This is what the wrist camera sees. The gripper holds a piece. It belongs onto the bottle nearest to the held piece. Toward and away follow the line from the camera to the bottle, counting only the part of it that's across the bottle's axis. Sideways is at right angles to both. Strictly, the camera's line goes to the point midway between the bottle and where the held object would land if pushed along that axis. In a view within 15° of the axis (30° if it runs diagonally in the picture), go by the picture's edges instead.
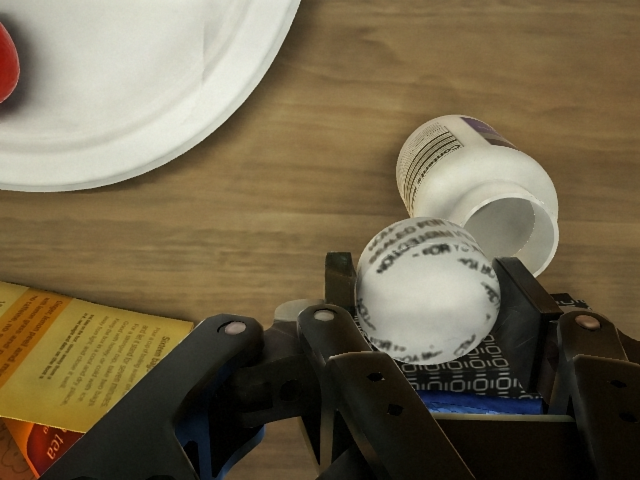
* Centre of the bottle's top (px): (506, 242)
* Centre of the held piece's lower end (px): (420, 275)
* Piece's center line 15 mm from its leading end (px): (429, 302)
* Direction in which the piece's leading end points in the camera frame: [0.00, -0.43, 0.90]
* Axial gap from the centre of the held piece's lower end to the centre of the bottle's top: 6.1 mm
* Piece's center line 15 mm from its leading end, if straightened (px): (429, 299)
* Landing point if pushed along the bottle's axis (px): (417, 266)
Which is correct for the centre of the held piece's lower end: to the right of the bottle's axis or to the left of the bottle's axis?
Left
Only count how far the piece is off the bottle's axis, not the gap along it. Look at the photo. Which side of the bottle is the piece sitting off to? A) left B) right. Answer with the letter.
A
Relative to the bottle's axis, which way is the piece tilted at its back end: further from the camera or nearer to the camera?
Further
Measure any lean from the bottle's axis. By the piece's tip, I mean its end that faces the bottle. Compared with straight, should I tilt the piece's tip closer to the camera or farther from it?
Farther from the camera.
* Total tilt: 3°
